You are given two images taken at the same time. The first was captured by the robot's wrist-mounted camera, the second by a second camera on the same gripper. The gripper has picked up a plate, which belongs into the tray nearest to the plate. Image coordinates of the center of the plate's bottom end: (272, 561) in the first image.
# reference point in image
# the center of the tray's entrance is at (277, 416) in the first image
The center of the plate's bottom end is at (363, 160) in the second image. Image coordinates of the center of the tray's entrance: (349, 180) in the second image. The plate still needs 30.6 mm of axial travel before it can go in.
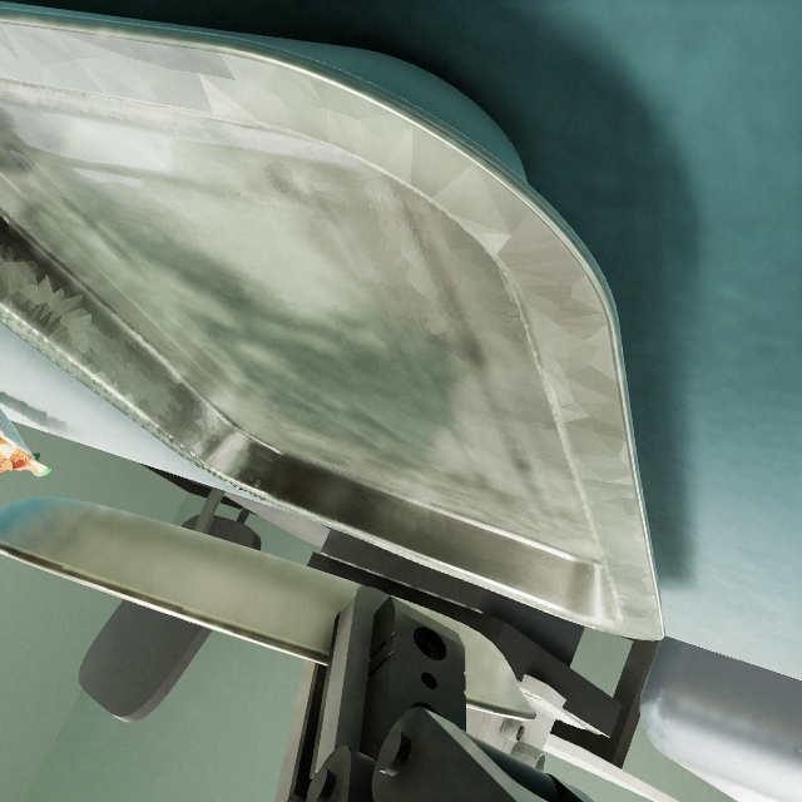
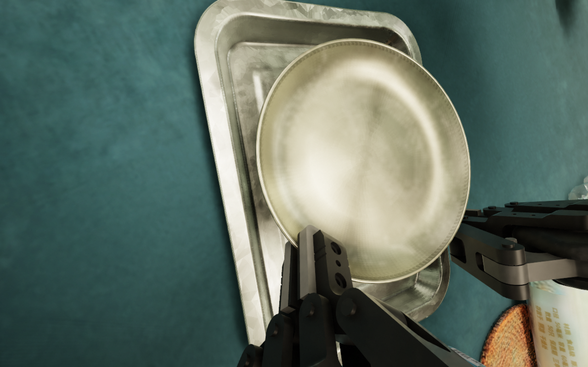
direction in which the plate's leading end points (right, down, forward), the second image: [-0.30, 0.11, 0.95]
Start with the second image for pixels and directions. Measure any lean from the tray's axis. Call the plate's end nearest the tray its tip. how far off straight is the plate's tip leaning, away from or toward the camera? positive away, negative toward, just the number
+6°
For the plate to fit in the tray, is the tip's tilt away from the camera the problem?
Yes
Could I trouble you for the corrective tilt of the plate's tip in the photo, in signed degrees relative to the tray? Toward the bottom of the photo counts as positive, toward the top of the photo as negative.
-5°
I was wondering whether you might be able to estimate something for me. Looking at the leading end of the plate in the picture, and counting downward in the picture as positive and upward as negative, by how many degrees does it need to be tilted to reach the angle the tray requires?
-5°
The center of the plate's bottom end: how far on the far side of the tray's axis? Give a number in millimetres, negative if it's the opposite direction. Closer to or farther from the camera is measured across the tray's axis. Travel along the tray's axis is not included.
-10.3
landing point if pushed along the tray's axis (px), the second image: (335, 165)
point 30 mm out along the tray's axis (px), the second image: (378, 179)
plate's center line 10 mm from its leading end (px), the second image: (373, 157)
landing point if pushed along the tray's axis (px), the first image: (328, 448)
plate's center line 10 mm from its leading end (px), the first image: (258, 601)
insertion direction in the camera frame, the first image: [0.41, -0.86, 0.29]
